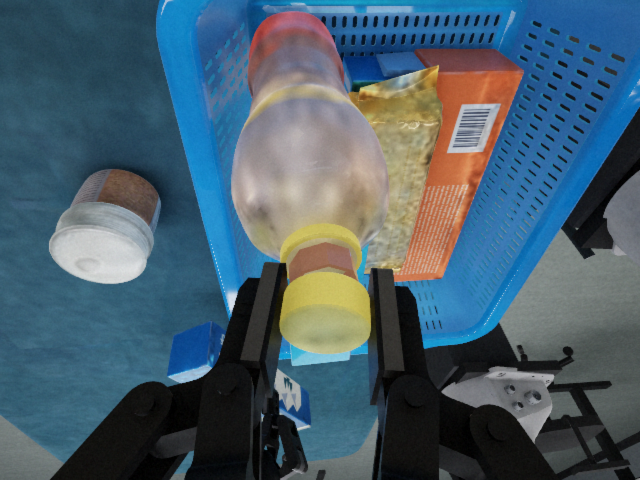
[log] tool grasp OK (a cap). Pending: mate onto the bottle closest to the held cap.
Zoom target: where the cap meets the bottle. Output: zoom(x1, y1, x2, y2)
zoom(260, 240, 400, 380)
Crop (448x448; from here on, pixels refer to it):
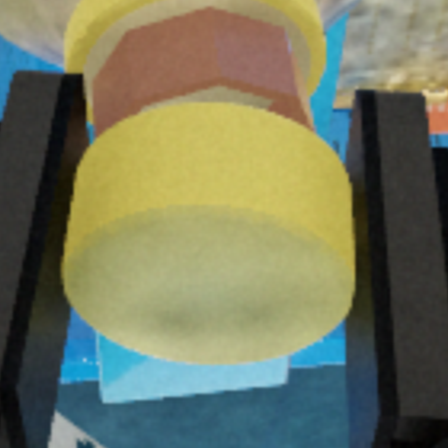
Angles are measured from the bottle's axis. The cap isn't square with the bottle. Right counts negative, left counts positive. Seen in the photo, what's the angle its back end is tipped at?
8.5°
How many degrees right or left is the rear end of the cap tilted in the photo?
8.5° left.
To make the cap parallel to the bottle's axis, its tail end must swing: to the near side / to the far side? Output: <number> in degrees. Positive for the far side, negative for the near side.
+1.4
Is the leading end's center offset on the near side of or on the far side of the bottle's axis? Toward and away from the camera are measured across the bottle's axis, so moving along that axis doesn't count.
Far side
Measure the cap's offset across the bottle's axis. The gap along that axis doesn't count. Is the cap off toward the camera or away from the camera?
away from the camera
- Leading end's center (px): [212, 184]
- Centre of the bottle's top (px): [208, 150]
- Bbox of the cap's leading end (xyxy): [76, 95, 350, 261]
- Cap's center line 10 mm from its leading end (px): [209, 265]
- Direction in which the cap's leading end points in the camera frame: [0.05, -0.70, 0.71]
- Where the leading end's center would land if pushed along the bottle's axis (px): [209, 163]
